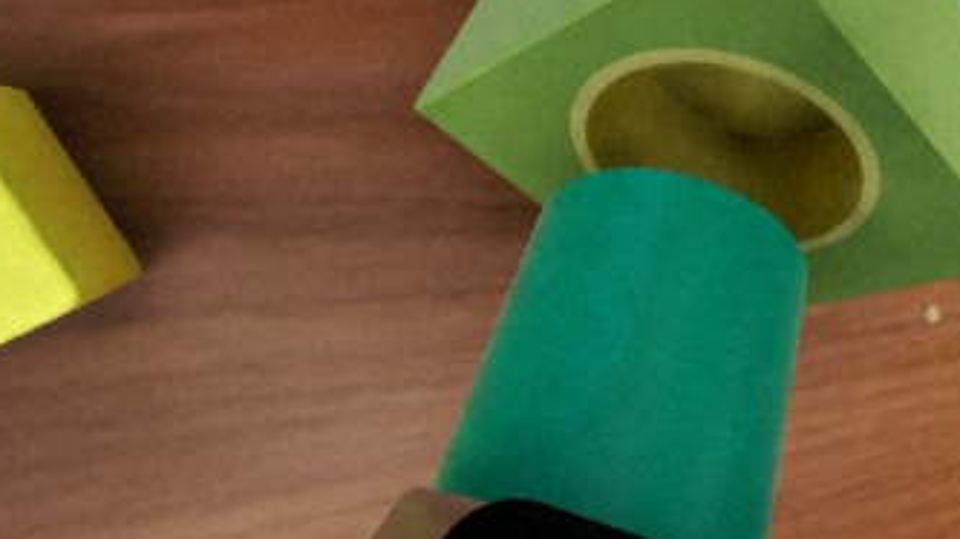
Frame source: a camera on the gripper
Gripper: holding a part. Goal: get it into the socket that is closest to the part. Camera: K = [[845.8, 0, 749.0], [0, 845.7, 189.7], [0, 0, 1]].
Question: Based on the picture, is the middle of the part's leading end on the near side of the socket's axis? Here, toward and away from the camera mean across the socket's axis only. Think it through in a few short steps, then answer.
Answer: Leading end at [674, 251], socket at [721, 165]
Gap along the axis ≈ 7.8 mm
Pushed straight in, it lands at [692, 195]
Its miss has a component of 36.7 px to the far side
Scale that way ≈ 5.2 px/mm
Offset = 36.7 / 5.2 = 7.1 mm
So: No

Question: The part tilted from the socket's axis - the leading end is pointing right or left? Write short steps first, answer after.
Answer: Leading end at [674, 251]
20 mm back along its center line: [625, 422]
If it were straight, that would be at [618, 422]
The difference has a component of 6.2 px right
At about 10.43 px/mm, that's 6.2 / 10.43 = 0.6 mm
Its back end leans asin(0.6 / 20) = 2° that way, so its leading end points left
So: Left

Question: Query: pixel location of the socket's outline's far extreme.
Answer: [698, 237]

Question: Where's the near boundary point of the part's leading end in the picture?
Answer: [697, 172]

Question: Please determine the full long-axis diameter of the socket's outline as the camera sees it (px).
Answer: 285

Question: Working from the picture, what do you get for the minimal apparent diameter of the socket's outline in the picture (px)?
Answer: 173

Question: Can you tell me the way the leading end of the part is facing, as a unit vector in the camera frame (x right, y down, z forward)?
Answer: [0.18, -0.78, 0.60]
